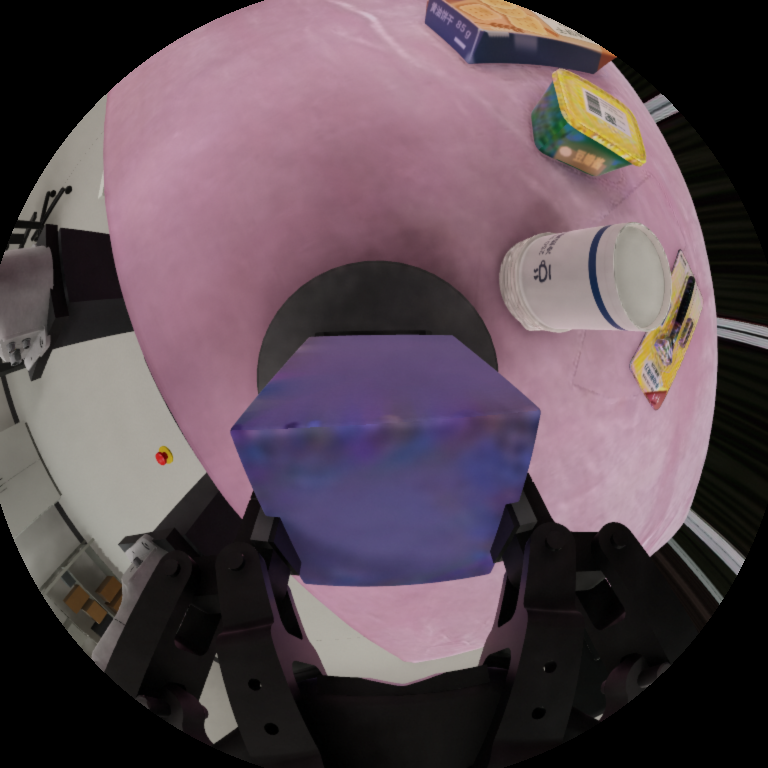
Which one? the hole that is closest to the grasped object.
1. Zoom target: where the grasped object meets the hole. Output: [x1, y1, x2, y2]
[200, 210, 550, 560]
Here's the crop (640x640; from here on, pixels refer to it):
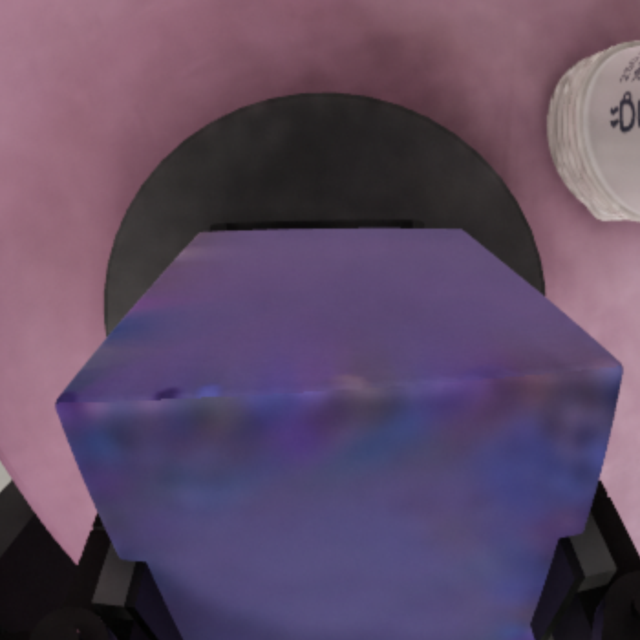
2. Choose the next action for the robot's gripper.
Swing the grasped object's tail end 6.2 deg toward the camera, pivoting on its leading end. Shift the grasped object 4.7 mm left and 3.4 mm away from the camera. Then slide it straight in.
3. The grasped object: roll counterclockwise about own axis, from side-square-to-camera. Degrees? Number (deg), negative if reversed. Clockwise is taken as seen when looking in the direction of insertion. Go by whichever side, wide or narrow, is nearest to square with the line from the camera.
-1.4
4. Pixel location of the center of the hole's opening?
(322, 332)
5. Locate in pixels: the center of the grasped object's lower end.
(337, 359)
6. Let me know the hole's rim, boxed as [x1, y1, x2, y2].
[209, 219, 431, 431]
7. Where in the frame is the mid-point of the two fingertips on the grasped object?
(347, 474)
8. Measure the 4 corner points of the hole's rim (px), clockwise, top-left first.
(209, 223), (431, 219), (424, 429), (226, 431)
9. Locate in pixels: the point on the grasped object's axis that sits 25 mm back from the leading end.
(339, 408)
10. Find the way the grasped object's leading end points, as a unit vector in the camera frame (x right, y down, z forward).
[-0.02, -0.37, 0.93]
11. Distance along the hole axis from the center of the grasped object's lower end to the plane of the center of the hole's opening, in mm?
34.5 mm
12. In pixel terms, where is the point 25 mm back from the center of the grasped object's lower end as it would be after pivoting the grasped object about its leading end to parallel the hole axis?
(337, 397)
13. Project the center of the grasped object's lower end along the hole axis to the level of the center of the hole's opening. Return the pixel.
(337, 323)
